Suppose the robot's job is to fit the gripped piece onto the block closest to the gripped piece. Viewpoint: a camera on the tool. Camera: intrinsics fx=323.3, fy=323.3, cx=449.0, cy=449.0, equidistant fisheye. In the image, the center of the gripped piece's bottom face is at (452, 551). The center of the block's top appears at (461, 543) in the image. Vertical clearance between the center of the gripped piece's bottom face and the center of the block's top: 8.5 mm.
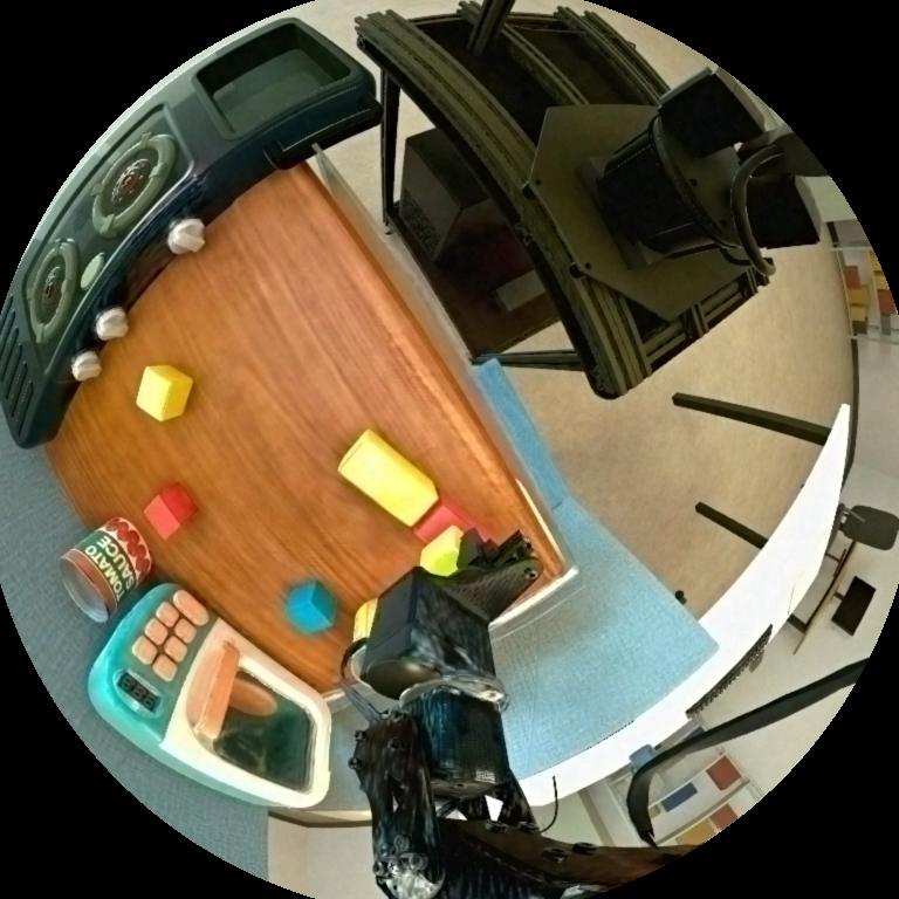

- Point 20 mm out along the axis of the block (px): (467, 559)
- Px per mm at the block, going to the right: 1.5
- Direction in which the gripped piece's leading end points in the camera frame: [0.01, -0.22, 0.97]
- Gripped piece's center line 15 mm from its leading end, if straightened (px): (456, 563)
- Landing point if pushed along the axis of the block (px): (450, 544)

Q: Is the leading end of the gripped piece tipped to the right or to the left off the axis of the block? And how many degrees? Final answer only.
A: Right, 9.1°

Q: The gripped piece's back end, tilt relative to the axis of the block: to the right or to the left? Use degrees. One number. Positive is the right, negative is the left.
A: -9.1

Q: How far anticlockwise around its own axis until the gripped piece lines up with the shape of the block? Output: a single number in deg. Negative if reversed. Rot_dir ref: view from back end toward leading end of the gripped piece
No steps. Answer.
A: +3.0

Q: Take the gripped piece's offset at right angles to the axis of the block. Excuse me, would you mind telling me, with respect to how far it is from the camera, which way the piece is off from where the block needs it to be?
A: Too near the camera

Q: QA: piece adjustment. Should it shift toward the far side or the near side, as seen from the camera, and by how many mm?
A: Far side, 2.3 mm
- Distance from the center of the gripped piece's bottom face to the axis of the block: 7.6 mm
